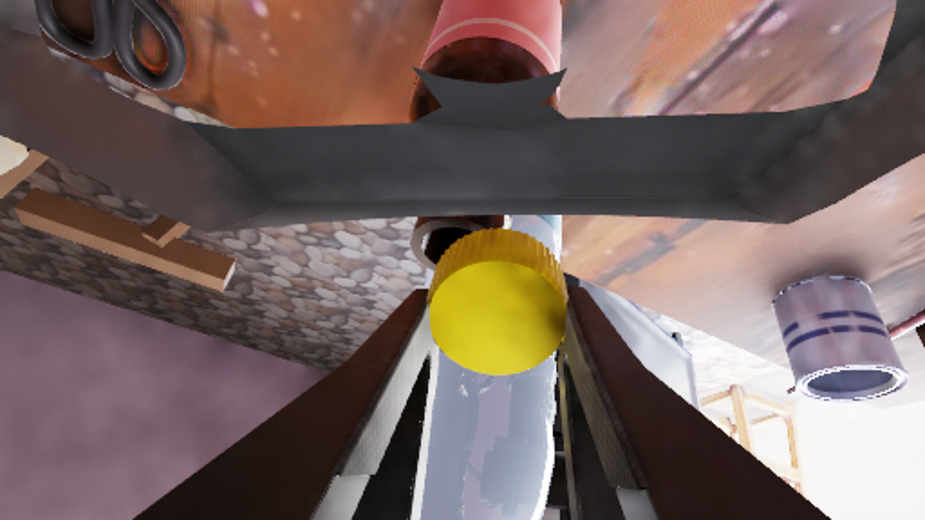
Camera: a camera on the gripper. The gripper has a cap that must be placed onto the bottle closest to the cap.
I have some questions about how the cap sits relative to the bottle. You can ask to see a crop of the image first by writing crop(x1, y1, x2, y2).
crop(330, 140, 670, 480)
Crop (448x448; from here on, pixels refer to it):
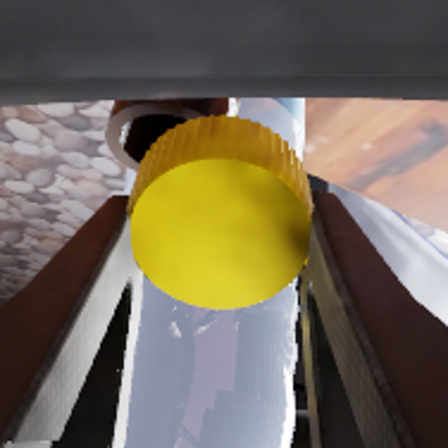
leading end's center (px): [220, 194]
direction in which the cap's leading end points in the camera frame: [0.09, -0.46, 0.89]
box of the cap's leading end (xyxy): [134, 114, 308, 264]
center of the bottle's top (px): [166, 145]
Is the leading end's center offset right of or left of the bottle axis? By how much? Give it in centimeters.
1.15 cm right
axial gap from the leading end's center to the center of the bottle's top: 1.35 cm
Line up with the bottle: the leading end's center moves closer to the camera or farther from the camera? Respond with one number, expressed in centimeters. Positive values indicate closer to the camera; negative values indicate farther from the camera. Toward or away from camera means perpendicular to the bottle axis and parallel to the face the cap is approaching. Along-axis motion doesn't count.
-0.57
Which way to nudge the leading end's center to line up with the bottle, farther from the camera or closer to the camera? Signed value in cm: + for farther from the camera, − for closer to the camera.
0.57
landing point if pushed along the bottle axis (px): [227, 136]
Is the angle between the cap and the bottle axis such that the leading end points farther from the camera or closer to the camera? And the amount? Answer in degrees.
26.0° farther
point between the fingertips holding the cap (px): [220, 216]
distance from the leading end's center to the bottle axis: 1.29 cm
